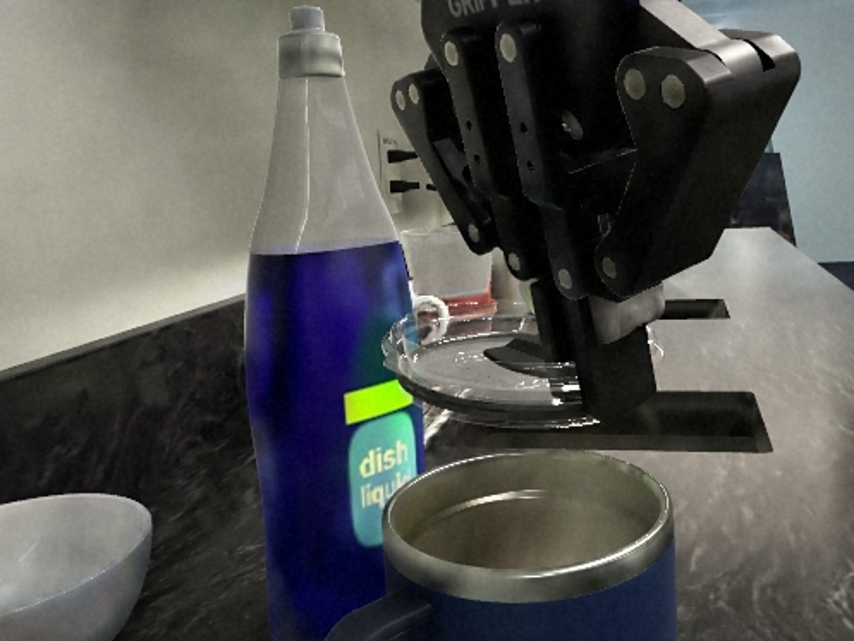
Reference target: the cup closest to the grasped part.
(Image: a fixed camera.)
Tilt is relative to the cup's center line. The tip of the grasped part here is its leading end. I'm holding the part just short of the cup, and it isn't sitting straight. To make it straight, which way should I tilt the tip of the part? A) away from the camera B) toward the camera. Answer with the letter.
B

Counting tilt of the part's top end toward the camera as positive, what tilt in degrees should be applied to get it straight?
-2°

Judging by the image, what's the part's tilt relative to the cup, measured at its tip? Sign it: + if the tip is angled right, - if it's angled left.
-5°

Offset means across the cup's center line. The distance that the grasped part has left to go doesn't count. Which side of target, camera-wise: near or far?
Far.
